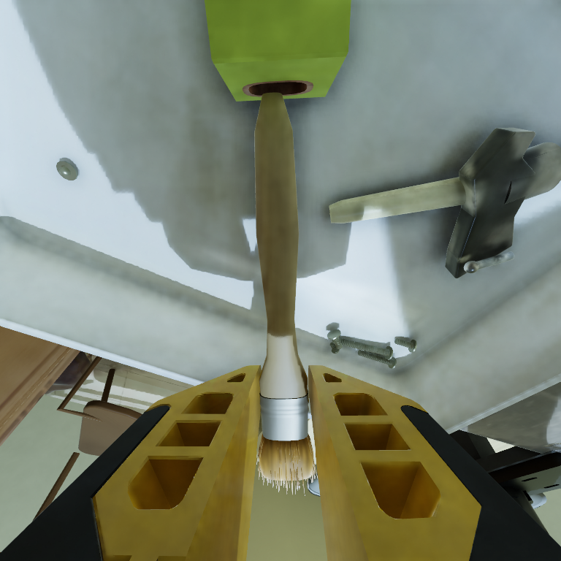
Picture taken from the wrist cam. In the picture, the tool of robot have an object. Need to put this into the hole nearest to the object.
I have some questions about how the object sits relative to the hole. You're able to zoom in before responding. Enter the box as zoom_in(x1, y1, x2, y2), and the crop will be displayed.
zoom_in(160, 60, 380, 280)
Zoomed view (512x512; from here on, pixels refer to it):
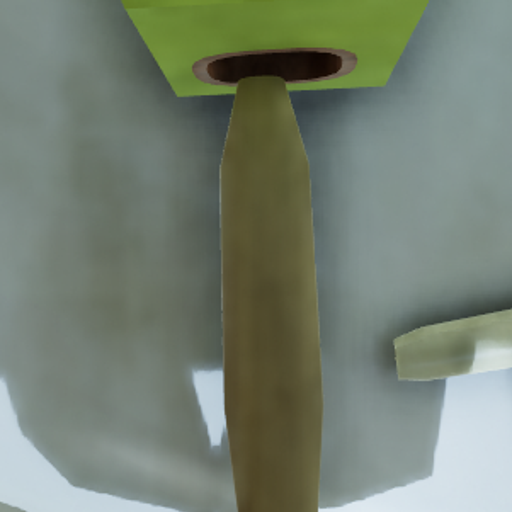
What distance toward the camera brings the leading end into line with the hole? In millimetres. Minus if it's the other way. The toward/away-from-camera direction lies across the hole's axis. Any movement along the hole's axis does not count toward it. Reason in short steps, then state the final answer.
Leading end at (261, 83), hole at (274, 68)
Gap along the axis ≈ 2.0 mm
Pushed straight in, it lands at (260, 60)
Its miss has a component of 8.3 px toward the camera
Scale that way ≈ 3.23 px/mm
Offset = 8.3 / 3.23 = 2.6 mm
So: -2.6
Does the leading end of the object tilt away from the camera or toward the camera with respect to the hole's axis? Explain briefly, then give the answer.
If it were straight, the object would be seen about 75° from end-on
It's seen about 71° from end-on
Its rear end leans 75 - 71 = 4° toward the camera, so its leading end points away from the camera
So: away
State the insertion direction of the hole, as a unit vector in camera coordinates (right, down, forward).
[-0.04, -0.92, -0.39]
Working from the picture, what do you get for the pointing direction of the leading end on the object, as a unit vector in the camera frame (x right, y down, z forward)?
[-0.04, -0.95, -0.32]
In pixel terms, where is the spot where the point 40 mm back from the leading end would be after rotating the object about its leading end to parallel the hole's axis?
(277, 445)
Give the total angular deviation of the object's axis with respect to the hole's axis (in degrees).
4°
